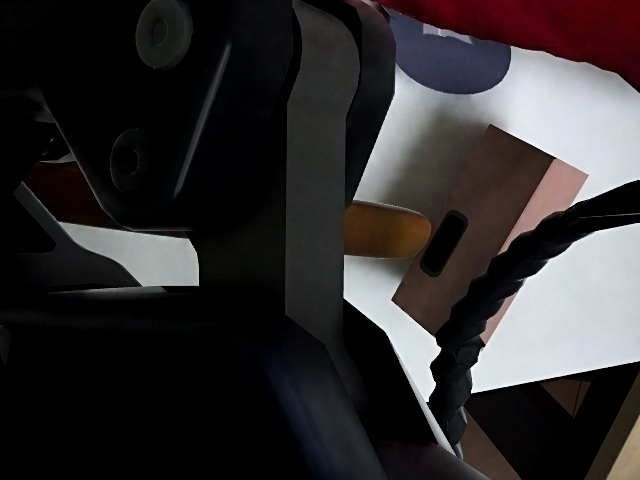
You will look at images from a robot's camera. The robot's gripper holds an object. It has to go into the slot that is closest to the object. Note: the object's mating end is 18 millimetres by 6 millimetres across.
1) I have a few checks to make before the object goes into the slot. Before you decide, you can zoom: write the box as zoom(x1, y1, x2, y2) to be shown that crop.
zoom(310, 130, 500, 320)
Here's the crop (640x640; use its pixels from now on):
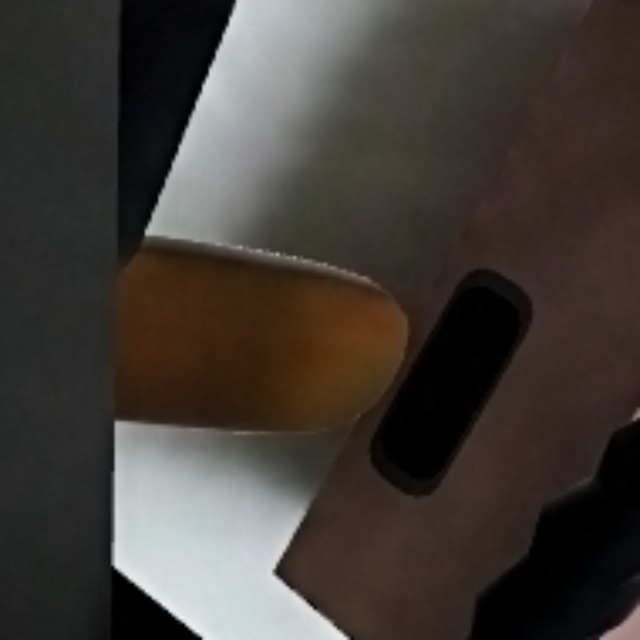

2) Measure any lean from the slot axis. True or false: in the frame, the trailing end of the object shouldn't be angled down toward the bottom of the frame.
True

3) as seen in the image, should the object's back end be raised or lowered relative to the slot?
it should be raised.

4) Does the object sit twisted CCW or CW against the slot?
It sits twisted 5° CW.

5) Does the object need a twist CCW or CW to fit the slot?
It needs a 5° twist CCW.

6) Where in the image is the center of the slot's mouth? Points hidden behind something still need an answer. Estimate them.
(449, 383)

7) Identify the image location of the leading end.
(383, 364)

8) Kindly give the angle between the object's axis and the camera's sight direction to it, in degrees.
38

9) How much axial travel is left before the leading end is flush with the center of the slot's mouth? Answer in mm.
11.1 mm

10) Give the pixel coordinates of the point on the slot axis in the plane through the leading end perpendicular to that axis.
(385, 364)

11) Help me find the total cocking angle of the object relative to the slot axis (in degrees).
5
